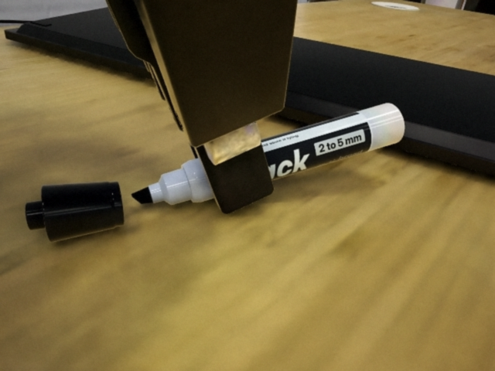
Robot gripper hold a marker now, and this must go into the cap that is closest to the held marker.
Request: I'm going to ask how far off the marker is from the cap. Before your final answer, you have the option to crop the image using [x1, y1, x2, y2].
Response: [90, 140, 220, 270]
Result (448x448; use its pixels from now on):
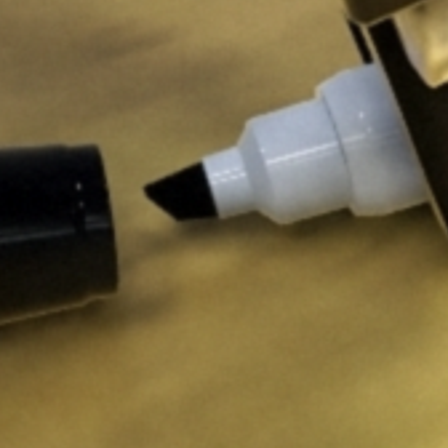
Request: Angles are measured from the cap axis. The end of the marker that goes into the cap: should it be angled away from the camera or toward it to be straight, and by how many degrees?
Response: Toward the camera, 6.9°
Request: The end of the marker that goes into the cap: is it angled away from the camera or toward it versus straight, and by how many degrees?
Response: Away from the camera, 6.9°
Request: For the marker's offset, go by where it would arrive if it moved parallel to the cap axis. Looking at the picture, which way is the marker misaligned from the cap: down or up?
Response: Up
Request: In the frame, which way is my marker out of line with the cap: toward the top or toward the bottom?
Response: top
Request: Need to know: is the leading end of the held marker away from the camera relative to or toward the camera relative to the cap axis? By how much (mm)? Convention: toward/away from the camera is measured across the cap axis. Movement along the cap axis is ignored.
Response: Can't tell exactly from this view: somewhere between 2 mm toward and 17 mm away. I'd look again from closer, or from another side.
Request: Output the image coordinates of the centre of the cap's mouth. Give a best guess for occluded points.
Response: [108, 218]
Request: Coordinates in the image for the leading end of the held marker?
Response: [146, 201]
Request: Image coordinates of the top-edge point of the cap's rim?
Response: [98, 153]
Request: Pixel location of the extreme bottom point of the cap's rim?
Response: [117, 284]
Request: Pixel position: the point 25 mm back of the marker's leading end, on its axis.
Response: [370, 134]
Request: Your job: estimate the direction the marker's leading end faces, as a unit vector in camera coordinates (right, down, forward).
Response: [-0.93, 0.29, -0.24]
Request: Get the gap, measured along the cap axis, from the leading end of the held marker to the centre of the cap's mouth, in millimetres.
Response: 5 mm
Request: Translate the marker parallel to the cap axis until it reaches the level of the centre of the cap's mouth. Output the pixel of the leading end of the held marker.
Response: [100, 207]
